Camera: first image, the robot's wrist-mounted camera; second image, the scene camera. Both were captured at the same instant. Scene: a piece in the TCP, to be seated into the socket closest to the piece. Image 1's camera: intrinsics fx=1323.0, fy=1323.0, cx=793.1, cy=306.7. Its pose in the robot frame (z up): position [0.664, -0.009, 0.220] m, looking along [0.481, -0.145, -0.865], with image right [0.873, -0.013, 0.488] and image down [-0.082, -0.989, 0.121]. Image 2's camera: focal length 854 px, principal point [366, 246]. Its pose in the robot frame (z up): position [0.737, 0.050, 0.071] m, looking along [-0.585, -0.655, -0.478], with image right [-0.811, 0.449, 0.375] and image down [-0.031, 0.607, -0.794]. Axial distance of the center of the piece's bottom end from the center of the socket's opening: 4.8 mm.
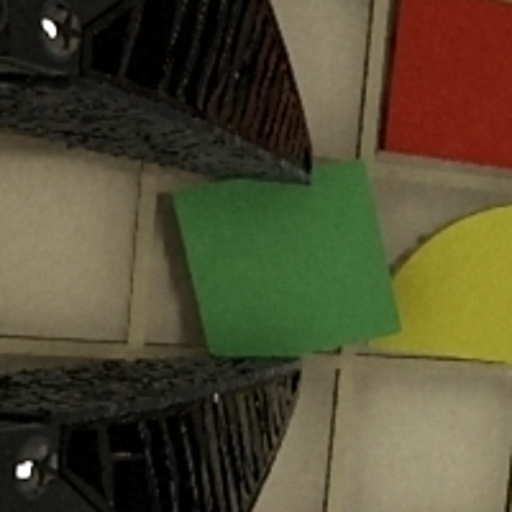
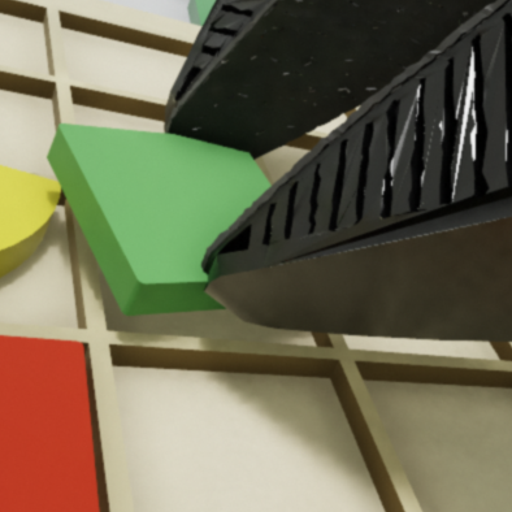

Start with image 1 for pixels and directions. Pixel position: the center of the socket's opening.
[254, 257]

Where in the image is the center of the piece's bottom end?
[289, 264]

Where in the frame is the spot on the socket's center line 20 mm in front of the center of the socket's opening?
[274, 270]

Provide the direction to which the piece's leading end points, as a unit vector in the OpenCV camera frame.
[-0.42, -0.02, 0.91]

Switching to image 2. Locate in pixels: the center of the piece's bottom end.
[183, 230]

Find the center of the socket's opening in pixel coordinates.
[205, 265]

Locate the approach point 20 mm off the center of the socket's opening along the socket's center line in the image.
[254, 132]

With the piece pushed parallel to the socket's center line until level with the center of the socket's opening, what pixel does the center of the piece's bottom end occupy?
[172, 261]

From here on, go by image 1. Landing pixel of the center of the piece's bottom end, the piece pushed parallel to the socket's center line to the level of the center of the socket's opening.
[284, 261]

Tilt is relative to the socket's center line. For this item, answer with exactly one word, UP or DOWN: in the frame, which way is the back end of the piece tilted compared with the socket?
UP

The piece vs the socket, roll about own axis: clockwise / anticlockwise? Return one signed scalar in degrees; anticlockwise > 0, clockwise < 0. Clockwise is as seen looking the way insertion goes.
17

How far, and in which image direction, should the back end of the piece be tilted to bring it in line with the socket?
4° to the right

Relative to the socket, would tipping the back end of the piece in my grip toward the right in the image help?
Yes

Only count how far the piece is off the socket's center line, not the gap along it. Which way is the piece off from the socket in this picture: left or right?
right

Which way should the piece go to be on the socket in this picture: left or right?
left

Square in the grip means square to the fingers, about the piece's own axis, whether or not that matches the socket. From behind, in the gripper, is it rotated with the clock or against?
against

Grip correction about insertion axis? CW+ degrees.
+15°

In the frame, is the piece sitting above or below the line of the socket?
Below

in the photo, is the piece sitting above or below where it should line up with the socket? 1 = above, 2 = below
2

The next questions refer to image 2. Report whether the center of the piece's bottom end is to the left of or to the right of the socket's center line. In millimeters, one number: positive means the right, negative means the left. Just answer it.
-4.0
